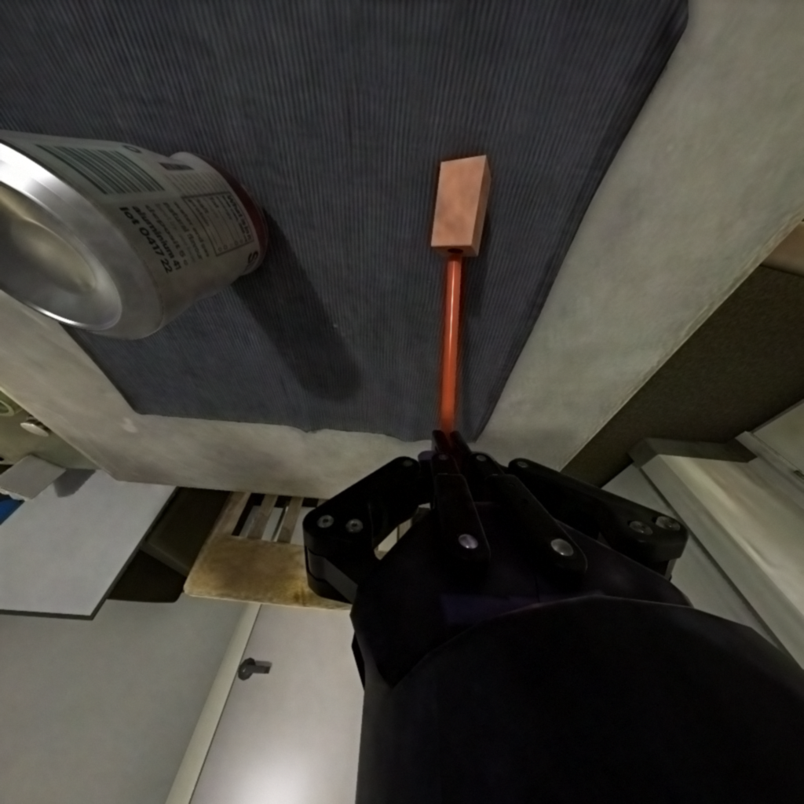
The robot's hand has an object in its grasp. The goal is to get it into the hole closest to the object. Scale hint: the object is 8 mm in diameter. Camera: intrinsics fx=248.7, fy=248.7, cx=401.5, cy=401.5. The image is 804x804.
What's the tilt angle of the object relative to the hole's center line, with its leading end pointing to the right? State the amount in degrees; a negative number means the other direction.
-6
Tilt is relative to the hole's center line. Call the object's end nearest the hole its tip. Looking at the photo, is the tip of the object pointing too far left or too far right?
It's pointing too far left.
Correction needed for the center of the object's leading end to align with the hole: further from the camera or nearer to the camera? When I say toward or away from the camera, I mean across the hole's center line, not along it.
nearer
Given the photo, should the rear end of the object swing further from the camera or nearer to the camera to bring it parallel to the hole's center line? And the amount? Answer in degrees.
10° further
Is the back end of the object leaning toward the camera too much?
Yes
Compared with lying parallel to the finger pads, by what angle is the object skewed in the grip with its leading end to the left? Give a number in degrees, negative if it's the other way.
0
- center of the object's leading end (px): [454, 256]
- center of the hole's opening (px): [455, 250]
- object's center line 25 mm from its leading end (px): [452, 299]
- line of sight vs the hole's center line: 75°
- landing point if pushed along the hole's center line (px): [455, 254]
